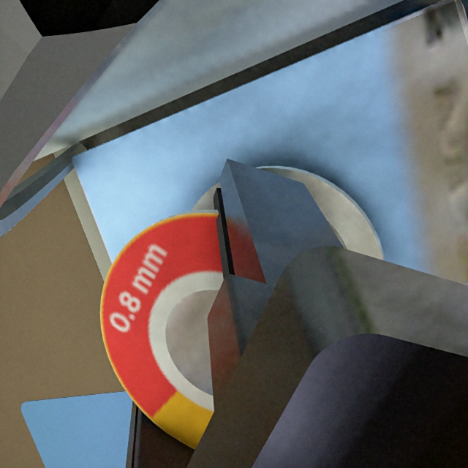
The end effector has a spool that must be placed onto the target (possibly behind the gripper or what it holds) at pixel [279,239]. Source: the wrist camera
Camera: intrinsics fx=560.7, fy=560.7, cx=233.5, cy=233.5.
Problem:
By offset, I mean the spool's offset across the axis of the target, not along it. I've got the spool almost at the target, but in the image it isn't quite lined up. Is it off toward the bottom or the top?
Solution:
bottom
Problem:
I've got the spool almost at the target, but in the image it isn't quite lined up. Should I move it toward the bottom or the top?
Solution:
top
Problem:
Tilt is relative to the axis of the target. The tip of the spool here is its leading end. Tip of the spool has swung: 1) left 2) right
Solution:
1
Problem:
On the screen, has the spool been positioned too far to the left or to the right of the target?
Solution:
It has been positioned too far to the right.
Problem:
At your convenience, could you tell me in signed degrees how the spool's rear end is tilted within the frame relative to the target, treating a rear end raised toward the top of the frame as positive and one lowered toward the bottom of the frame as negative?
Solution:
-2°
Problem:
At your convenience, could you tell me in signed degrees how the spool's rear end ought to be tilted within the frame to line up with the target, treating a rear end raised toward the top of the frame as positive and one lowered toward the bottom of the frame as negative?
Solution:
+2°
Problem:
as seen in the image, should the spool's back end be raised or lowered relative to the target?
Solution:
it should be raised.
